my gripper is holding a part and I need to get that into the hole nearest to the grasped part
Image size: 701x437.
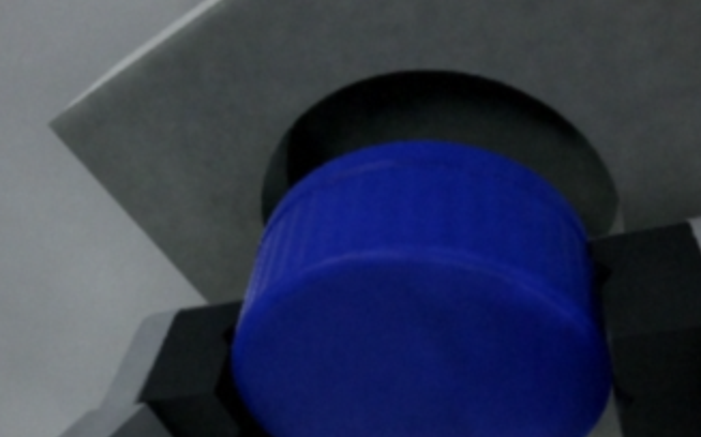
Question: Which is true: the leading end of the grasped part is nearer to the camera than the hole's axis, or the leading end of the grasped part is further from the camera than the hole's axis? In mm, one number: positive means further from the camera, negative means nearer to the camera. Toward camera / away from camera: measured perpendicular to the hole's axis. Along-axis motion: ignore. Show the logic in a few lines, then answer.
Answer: Leading end at (421, 282), hole at (431, 241)
Gap along the axis ≈ 4.8 mm
Pushed straight in, it lands at (427, 259)
Its miss has a component of 17.5 px further from the camera
Scale that way ≈ 6.21 px/mm
Offset = 17.5 / 6.21 = 2.8 mm
=> +2.8
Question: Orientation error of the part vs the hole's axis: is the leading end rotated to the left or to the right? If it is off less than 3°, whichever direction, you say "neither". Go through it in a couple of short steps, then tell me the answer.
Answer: Leading end at (421, 282)
10 mm back along its center line: (417, 341)
If it were straight, that would be at (406, 338)
The difference has a component of 10.8 px to the right
At about 8.87 px/mm, that's 10.8 / 8.87 = 1.2 mm
Its back end leans asin(1.2 / 10) = 7° that way, so its leading end points to the left
=> Left
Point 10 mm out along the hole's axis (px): (417, 293)
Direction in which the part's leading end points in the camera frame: [0.13, -0.69, 0.72]
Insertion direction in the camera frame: [0.24, -0.65, 0.72]
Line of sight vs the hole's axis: 37°
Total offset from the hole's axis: 2.8 mm
